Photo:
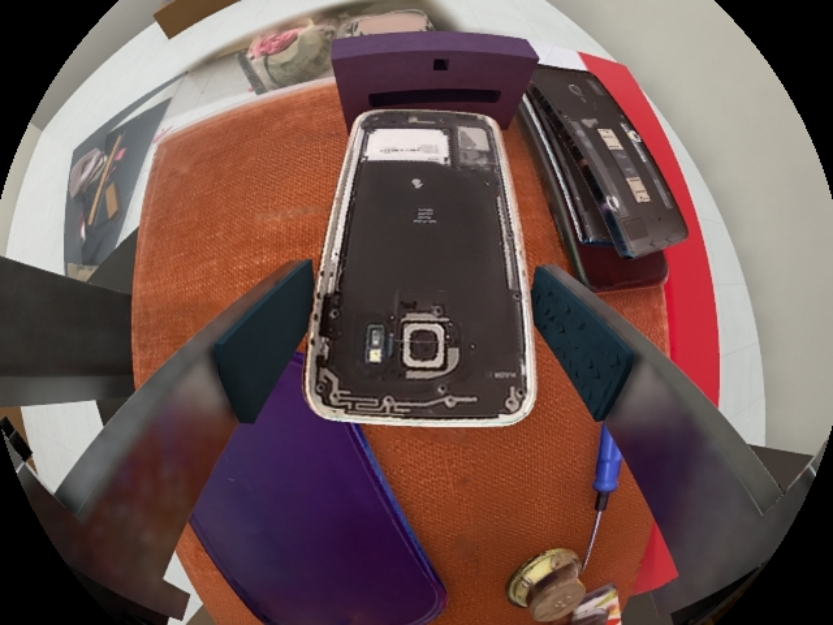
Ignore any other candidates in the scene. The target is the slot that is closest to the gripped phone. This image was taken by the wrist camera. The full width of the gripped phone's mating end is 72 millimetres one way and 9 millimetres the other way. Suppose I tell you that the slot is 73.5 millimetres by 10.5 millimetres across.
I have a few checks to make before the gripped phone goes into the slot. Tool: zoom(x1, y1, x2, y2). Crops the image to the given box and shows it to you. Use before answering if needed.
zoom(240, 60, 710, 530)
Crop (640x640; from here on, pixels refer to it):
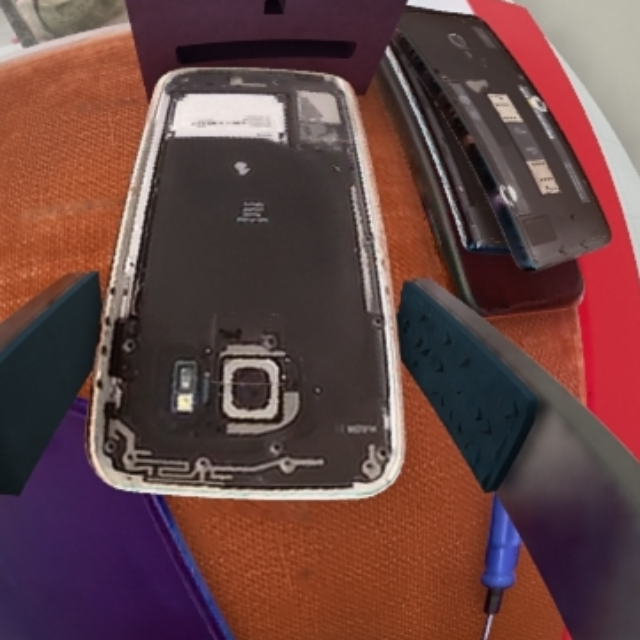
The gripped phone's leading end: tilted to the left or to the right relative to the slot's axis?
Right
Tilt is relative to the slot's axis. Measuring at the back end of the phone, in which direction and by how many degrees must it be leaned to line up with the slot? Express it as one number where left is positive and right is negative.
-7°
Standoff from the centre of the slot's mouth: 16.0 mm
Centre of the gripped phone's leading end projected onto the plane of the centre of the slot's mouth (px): [249, 50]
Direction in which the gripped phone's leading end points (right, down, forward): [0.03, -0.95, 0.32]
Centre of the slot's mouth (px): [268, 48]
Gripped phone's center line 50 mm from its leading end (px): [254, 165]
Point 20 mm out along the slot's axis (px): [278, 81]
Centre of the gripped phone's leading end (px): [256, 76]
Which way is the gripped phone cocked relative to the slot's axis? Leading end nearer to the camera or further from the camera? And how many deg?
Further, 14 degrees
